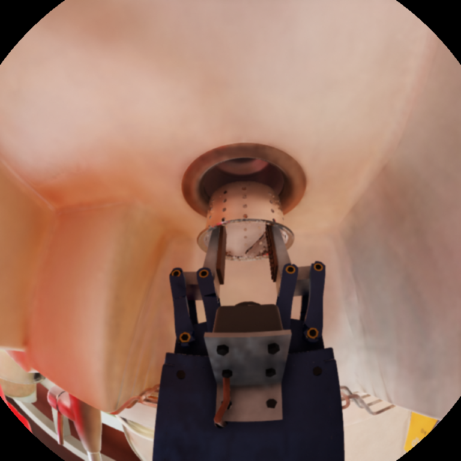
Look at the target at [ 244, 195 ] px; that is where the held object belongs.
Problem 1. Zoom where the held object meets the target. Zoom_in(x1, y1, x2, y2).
zoom_in(160, 120, 340, 300)
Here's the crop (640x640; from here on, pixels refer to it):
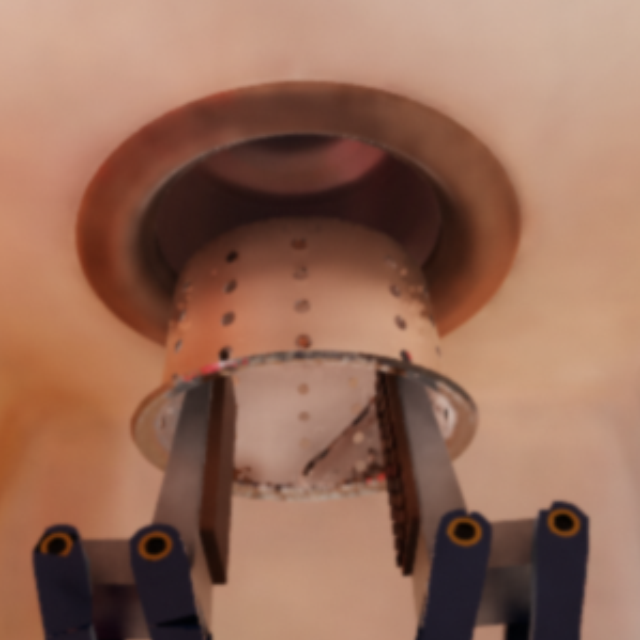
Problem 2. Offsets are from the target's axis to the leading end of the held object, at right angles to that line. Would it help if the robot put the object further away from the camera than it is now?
No
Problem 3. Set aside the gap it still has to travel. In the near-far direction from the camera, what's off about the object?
It's too far from the camera.
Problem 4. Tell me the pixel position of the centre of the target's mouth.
(299, 268)
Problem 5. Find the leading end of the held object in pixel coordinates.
(300, 294)
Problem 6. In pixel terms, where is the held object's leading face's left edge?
(179, 299)
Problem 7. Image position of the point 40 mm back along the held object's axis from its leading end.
(305, 436)
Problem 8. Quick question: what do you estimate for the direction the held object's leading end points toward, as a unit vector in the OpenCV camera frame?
[0.01, -0.88, 0.47]
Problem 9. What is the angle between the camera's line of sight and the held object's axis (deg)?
54 degrees
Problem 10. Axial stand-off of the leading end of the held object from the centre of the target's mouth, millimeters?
3.8 mm
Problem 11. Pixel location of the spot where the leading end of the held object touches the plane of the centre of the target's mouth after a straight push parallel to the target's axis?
(300, 282)
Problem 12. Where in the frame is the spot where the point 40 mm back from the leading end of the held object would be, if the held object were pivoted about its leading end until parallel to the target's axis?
(305, 436)
